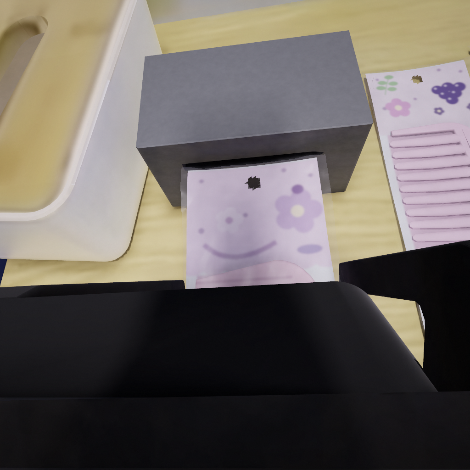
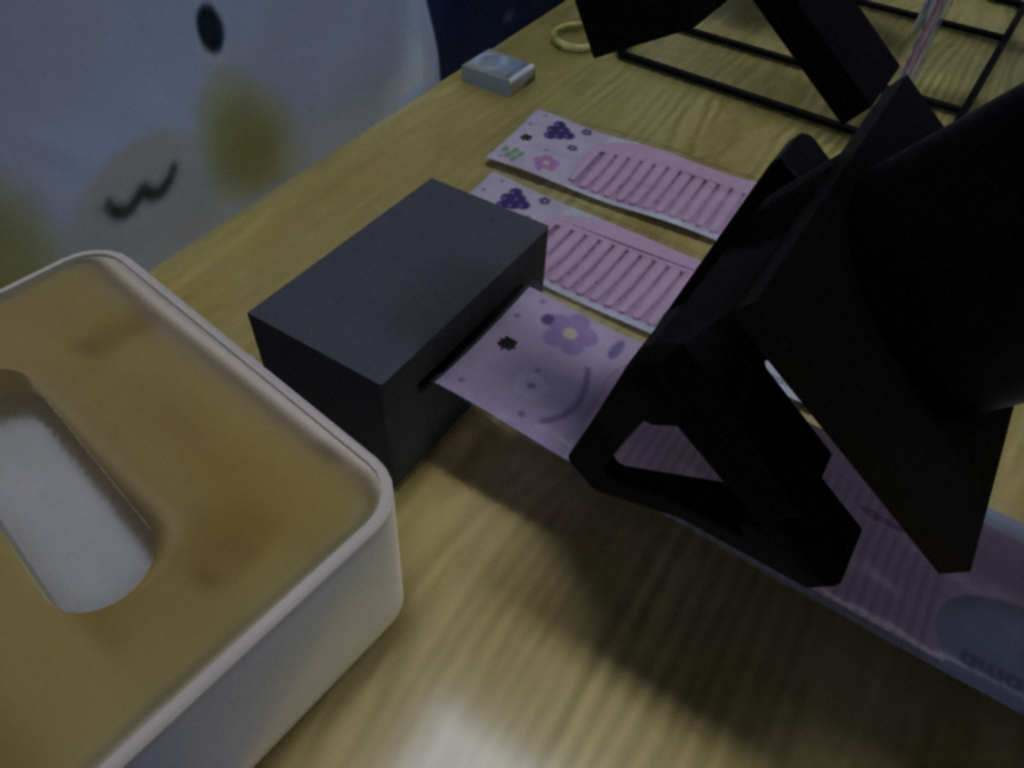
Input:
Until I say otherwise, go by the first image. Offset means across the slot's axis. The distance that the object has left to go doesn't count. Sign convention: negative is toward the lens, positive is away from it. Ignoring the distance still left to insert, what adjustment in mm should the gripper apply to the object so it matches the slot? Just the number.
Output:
4.8
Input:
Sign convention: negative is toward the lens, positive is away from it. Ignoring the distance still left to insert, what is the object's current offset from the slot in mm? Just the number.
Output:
-4.8
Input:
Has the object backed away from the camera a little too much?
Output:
No
